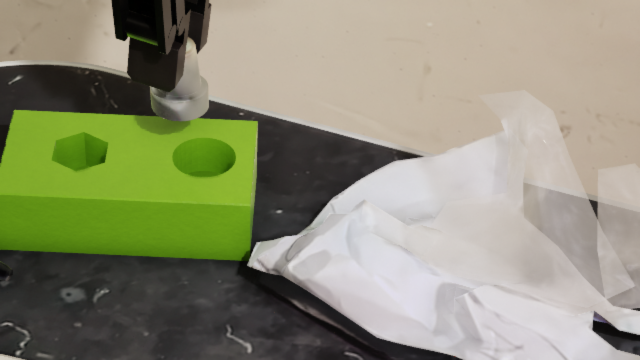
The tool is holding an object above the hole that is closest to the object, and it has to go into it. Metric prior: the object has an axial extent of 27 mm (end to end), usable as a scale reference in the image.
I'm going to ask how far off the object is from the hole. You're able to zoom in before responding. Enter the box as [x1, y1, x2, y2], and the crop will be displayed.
[80, 30, 300, 250]
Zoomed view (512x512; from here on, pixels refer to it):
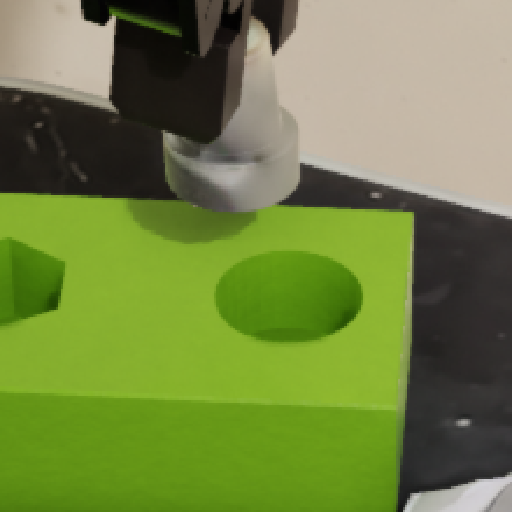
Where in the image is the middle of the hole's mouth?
(288, 296)
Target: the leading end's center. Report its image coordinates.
(232, 176)
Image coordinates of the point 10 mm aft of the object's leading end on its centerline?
(232, 122)
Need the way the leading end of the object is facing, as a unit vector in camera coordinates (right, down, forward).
[-0.05, 0.80, 0.60]
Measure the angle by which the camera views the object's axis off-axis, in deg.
56
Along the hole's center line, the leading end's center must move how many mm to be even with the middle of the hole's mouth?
21 mm
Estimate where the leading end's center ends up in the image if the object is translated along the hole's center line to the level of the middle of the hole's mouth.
(234, 280)
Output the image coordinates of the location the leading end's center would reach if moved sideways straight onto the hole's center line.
(288, 192)
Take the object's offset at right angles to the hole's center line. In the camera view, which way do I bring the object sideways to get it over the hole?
To the right
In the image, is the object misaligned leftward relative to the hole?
Yes
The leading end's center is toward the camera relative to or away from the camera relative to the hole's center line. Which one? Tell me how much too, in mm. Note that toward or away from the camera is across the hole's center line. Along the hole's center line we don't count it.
4 mm away
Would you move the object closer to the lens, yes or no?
Yes
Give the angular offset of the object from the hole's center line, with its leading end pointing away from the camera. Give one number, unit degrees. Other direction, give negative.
-4
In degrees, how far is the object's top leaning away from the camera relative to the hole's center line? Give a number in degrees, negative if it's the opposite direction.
+4
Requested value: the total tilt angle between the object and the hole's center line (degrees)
4
